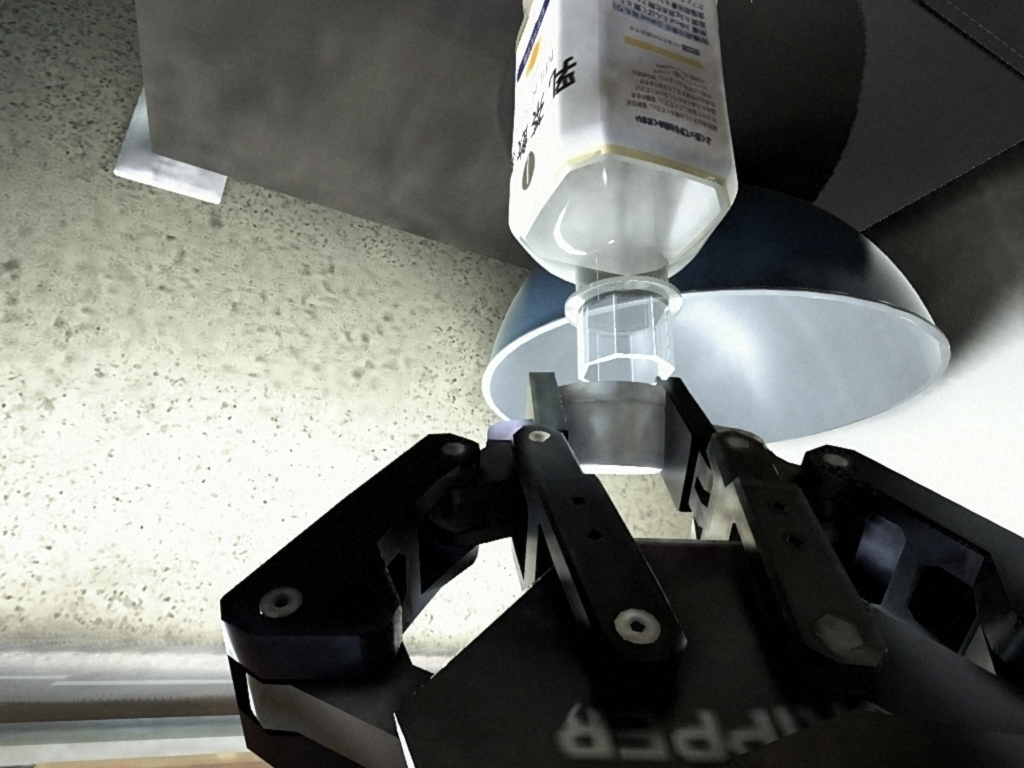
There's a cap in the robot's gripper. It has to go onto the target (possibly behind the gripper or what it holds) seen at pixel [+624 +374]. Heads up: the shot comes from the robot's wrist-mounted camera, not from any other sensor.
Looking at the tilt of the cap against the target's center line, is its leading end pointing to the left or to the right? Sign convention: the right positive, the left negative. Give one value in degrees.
2
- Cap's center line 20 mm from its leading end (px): (607, 464)
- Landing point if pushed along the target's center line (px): (606, 378)
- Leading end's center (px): (607, 391)
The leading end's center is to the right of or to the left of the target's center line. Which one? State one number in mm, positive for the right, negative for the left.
-5.0
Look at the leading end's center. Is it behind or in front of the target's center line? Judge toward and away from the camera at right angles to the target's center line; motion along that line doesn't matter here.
Behind
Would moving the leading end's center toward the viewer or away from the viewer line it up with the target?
Toward
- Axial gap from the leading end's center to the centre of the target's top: 4.0 mm
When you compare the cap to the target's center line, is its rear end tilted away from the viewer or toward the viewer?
Away
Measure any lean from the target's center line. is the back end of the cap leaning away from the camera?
yes
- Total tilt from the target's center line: 10 degrees
